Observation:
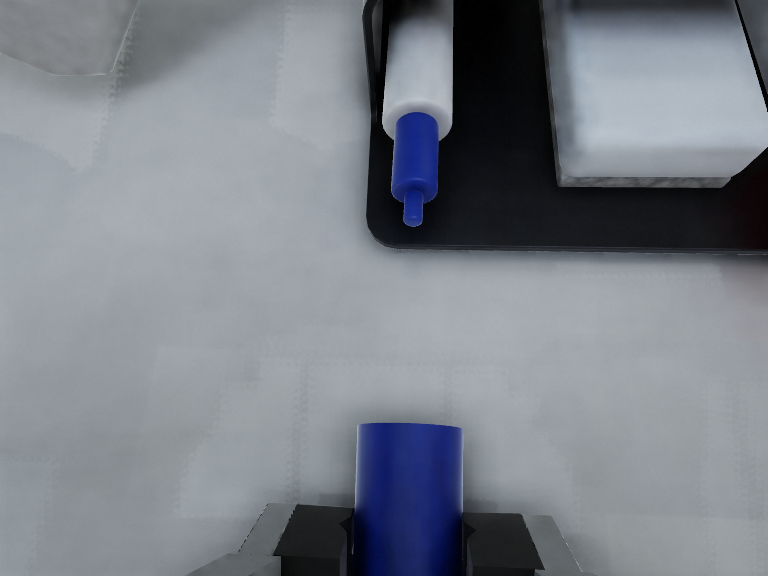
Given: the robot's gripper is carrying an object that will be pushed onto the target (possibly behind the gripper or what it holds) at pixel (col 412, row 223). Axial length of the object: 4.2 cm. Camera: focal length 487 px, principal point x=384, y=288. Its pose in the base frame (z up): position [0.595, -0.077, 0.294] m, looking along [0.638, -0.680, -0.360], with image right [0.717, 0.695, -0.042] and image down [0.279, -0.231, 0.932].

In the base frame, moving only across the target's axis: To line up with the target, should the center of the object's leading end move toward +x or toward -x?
+x

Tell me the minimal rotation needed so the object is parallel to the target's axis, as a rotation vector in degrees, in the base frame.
[0, -1, 0]

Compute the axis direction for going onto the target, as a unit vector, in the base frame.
[0.00, 0.00, -1.00]

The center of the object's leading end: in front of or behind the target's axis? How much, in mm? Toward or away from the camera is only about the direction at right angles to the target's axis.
In front, 8.0 mm

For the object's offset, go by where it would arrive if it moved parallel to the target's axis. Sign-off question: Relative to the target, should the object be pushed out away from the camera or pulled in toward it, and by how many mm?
Out away from the camera, 8.0 mm

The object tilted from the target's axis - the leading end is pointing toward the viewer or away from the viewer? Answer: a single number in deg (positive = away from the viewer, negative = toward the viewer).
-0.7

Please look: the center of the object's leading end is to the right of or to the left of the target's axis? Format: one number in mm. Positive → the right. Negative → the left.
0.4

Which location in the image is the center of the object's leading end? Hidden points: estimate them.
x=410, y=427

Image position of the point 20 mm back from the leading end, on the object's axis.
x=407, y=552

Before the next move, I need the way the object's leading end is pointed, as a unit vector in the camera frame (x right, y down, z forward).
[0.04, -0.94, 0.35]

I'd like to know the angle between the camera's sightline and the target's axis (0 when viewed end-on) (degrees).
61.3 deg

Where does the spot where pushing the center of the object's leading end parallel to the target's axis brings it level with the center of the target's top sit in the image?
x=414, y=205
